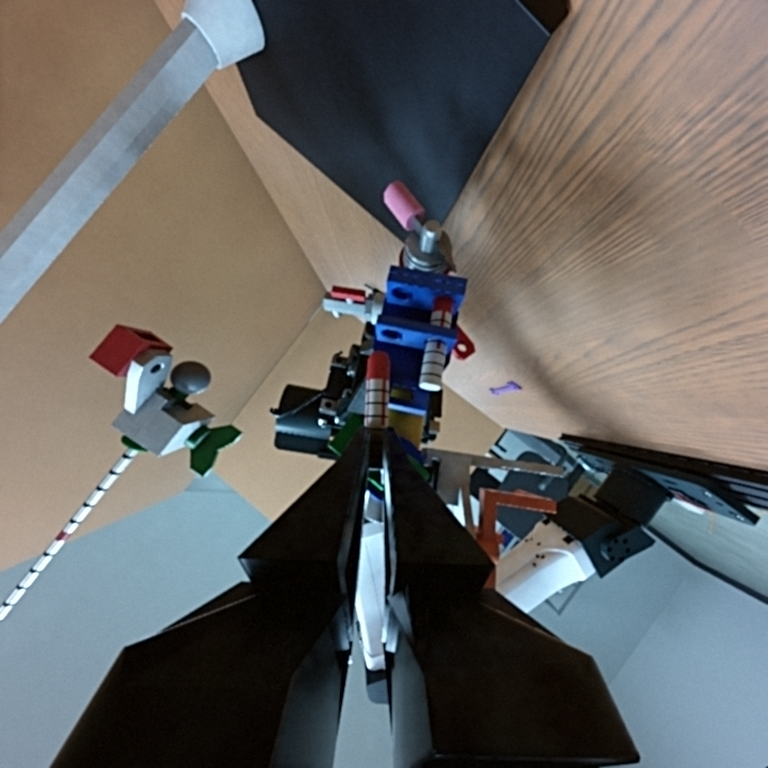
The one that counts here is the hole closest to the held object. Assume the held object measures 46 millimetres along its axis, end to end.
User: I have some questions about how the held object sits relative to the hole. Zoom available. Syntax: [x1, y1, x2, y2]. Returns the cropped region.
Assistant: [250, 280, 440, 470]
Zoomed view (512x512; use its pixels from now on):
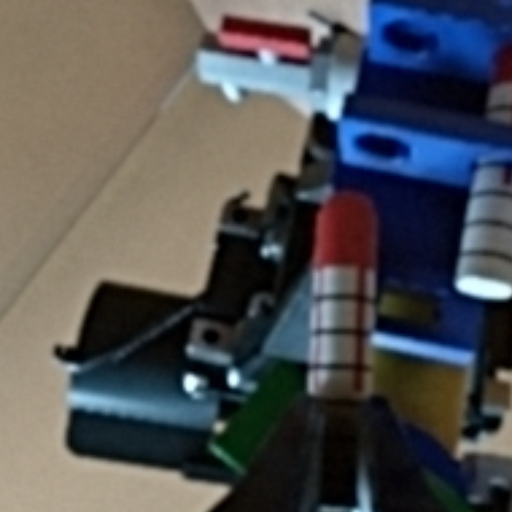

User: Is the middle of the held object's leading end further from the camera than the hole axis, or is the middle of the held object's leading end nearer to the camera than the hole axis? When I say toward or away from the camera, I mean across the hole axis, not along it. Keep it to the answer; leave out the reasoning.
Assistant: nearer
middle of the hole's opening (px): [383, 148]
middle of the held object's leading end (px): [347, 198]
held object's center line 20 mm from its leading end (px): [343, 326]
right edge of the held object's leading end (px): [372, 199]
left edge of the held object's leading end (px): [322, 197]
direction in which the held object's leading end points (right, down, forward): [0.03, -0.98, 0.21]
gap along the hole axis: 12.1 mm
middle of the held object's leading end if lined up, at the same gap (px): [368, 215]
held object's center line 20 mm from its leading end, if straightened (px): [319, 322]
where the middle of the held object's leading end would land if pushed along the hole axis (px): [363, 128]
